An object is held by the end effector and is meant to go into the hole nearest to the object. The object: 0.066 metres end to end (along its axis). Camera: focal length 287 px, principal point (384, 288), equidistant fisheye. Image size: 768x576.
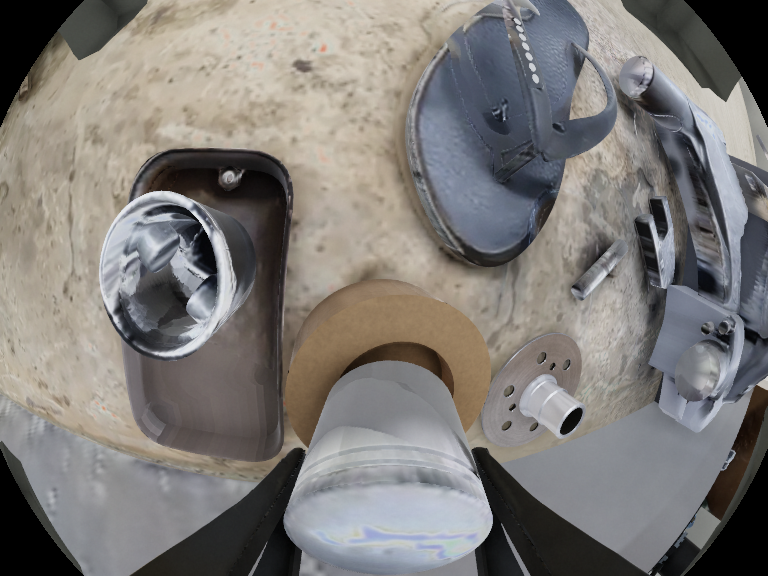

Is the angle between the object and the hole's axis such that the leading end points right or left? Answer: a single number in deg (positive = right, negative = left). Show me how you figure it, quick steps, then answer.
Leading end at (389, 418)
50 mm back along its center line: (391, 512)
If it were straight, that would be at (425, 507)
The difference has a component of 33.8 px left
At about 3.25 px/mm, that's 33.8 / 3.25 = 10.4 mm
Its back end leans asin(10.4 / 50) = 12° that way, so its leading end points right
Final answer: 12
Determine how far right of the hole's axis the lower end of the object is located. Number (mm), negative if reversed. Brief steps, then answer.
Leading end at (389, 418), hole at (396, 401)
Gap along the axis ≈ 8.5 mm
Pushed straight in, it lands at (385, 408)
Its miss has a component of 12.5 px left
Scale that way ≈ 2.15 px/mm
Offset = 12.5 / 2.15 = 5.8 mm
Final answer: -5.8
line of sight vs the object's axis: 38°
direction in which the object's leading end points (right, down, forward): [0.01, -0.21, 0.98]
